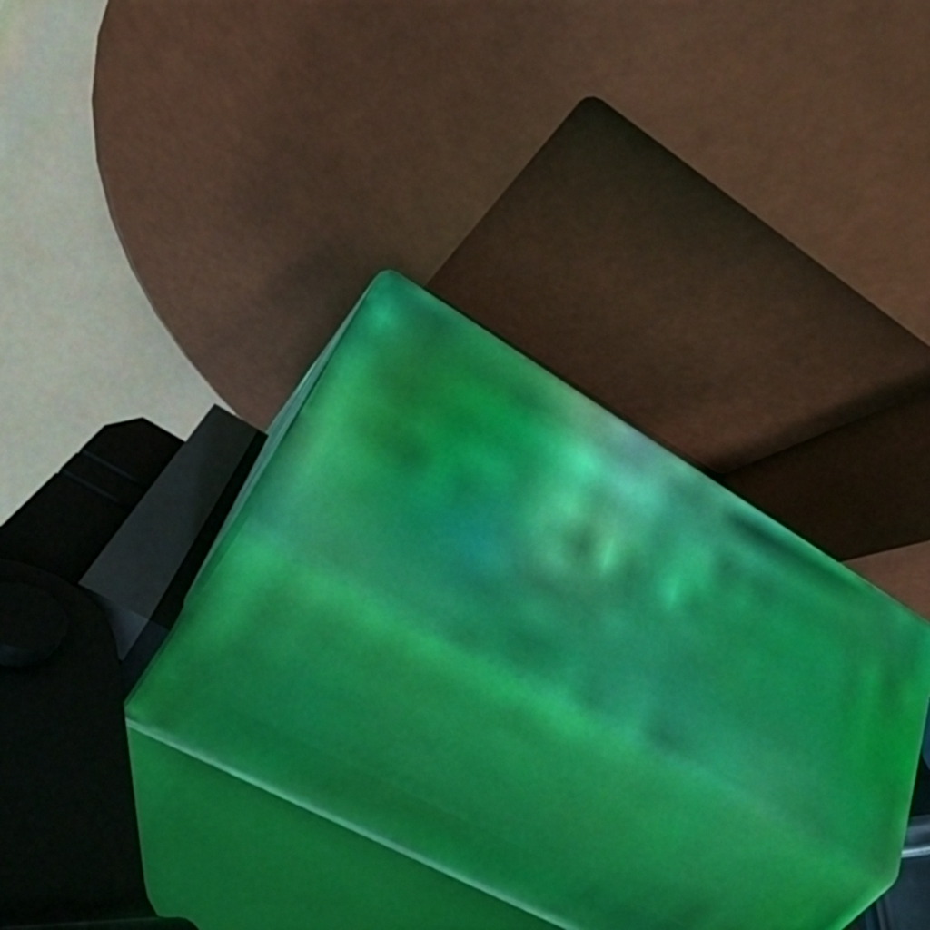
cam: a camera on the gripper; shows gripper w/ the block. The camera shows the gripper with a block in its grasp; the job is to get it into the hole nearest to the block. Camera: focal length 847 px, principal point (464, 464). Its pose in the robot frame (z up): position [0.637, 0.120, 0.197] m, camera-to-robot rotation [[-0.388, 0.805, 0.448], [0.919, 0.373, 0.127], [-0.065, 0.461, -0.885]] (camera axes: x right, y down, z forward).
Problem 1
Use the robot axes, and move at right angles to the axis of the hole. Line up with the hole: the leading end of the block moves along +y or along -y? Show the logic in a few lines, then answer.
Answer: Move right ≈ 10.9 mm, along [-0.19, 0.96, 0.21]
Move to the far side ≈ -5.9 mm, along [0.79, 0.28, -0.55]
y: 10.9 × 0.96 + -5.9 × 0.28 = 8.8 mm
=> +y

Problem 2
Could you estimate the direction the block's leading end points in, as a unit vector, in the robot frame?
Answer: [-0.64, 0.10, -0.76]

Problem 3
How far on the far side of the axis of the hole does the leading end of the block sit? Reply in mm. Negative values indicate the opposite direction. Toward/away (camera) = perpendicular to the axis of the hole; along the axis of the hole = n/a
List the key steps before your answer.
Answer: Leading end at (531, 525), hole at (658, 433)
Gap along the axis ≈ 13.6 mm
Pushed straight in, it lands at (563, 432)
Its miss has a component of 26.2 px to the far side
Scale that way ≈ 4.46 px/mm
Offset = 26.2 / 4.46 = 5.9 mm
=> +5.9

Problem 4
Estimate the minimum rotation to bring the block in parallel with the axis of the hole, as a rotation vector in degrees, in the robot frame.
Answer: [-2, -4, 1]

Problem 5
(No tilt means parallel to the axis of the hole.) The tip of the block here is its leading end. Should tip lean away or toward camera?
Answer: away

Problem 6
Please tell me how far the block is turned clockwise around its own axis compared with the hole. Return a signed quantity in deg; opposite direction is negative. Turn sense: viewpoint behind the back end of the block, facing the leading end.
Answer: -1

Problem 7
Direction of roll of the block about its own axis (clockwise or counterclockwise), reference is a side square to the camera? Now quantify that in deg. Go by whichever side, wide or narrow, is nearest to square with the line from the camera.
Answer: 21° clockwise

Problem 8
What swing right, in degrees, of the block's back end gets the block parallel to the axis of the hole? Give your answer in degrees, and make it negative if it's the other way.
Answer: +3

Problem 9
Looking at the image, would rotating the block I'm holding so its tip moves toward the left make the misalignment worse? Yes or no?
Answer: No

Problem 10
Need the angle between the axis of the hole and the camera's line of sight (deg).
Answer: 57

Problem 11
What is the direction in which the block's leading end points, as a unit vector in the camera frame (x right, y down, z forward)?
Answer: [0.39, -0.83, 0.40]

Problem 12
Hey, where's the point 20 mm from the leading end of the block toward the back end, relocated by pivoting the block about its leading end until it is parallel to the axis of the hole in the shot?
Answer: (475, 685)
